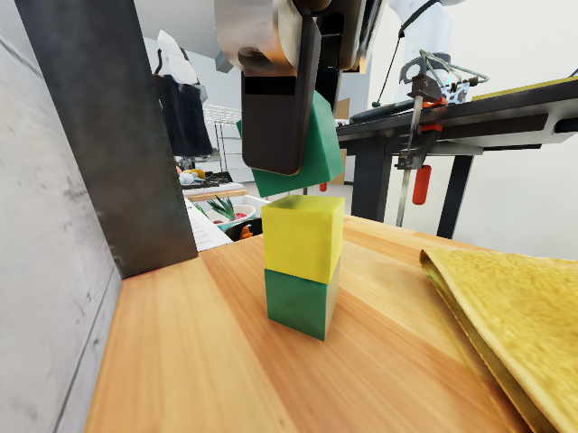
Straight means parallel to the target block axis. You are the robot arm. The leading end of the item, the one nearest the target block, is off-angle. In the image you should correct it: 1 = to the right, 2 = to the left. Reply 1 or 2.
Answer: 2
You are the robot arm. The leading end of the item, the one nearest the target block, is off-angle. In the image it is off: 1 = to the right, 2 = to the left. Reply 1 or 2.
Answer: 1
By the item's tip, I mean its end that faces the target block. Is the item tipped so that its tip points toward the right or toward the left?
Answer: Its tip points toward the right.
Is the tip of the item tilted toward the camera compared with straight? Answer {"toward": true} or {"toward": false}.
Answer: {"toward": true}
